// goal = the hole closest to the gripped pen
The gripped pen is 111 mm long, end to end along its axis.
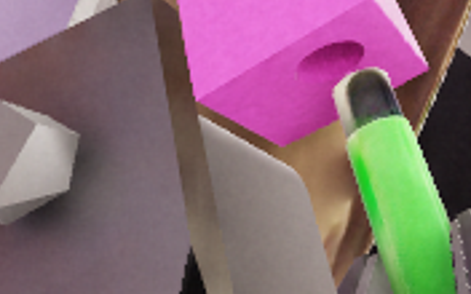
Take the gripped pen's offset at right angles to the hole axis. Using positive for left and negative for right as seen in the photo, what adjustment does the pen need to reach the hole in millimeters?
+6.6 mm
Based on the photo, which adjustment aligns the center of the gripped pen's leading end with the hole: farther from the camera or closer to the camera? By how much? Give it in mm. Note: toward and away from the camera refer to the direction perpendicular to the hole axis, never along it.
3.5 mm closer
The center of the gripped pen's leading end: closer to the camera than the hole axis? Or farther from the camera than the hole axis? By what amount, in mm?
3.5 mm farther
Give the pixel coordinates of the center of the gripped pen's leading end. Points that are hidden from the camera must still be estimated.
(358, 81)
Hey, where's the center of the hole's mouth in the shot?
(329, 62)
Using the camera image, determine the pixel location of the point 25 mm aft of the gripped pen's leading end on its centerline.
(381, 146)
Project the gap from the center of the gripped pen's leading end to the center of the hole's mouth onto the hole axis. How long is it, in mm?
8.3 mm
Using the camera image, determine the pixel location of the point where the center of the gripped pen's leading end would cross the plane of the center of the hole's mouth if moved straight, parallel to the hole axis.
(350, 61)
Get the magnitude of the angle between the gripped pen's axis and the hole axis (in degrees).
1
